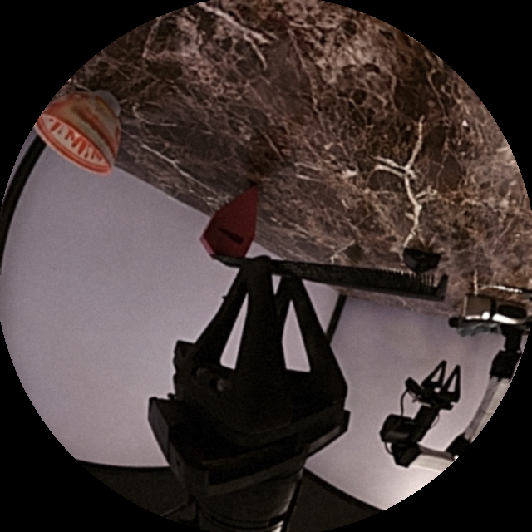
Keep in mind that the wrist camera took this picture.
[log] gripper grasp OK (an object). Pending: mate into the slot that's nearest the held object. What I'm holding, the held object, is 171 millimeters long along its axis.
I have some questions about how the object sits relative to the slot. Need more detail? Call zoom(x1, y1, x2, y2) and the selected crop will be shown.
zoom(160, 220, 260, 320)
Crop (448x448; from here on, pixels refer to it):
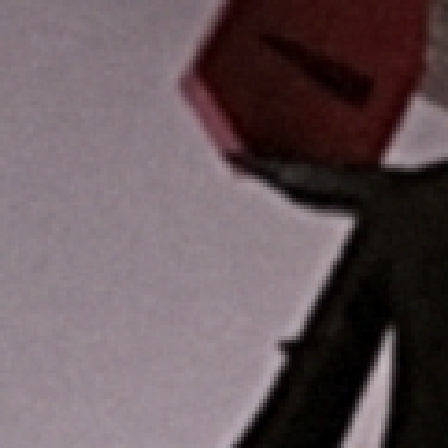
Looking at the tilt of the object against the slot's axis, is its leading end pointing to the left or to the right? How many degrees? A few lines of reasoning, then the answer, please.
Leading end at (268, 179)
30 mm back along its center line: (329, 186)
If it were straight, that would be at (304, 181)
The difference has a component of 25.8 px to the right
At about 5.21 px/mm, that's 25.8 / 5.21 = 5.0 mm
Its back end leans asin(5.0 / 30) = 10° that way, so its leading end points to the left
So: 10 degrees left
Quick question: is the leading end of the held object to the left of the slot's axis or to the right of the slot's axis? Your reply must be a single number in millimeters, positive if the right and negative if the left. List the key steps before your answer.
Leading end at (268, 179), slot at (316, 66)
Gap along the axis ≈ 2.6 mm
Pushed straight in, it lands at (266, 179)
Its miss has a component of 49.6 px to the left
Scale that way ≈ 4.35 px/mm
Offset = 49.6 / 4.35 = 11.4 mm
So: -11.4
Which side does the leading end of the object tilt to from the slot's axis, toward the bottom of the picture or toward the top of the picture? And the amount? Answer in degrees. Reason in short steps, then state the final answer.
Leading end at (268, 179)
30 mm back along its center line: (329, 186)
If it were straight, that would be at (304, 181)
The difference has a component of 5.8 px toward the bottom of the picture
At about 5.5 px/mm, that's 5.8 / 5.5 = 1.1 mm
Its back end leans asin(1.1 / 30) = 2° that way, so its leading end points toward the top of the picture
So: 2 degrees up
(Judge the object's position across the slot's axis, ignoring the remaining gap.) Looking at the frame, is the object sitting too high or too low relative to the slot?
Too low
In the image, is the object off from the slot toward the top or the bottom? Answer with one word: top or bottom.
bottom
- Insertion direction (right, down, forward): [-0.45, -0.04, 0.89]
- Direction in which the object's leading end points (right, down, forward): [-0.59, -0.07, 0.80]
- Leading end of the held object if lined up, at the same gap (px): (319, 64)
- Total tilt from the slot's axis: 10 degrees
